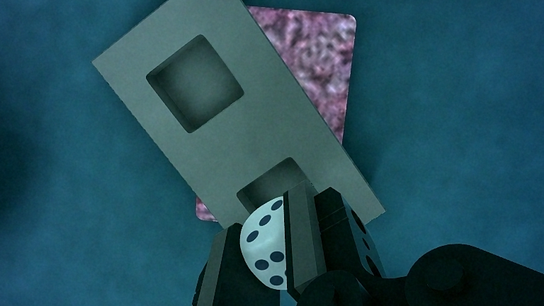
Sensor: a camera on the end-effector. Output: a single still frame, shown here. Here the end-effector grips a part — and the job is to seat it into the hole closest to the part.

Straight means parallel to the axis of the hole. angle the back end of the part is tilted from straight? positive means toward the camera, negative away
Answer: -14°
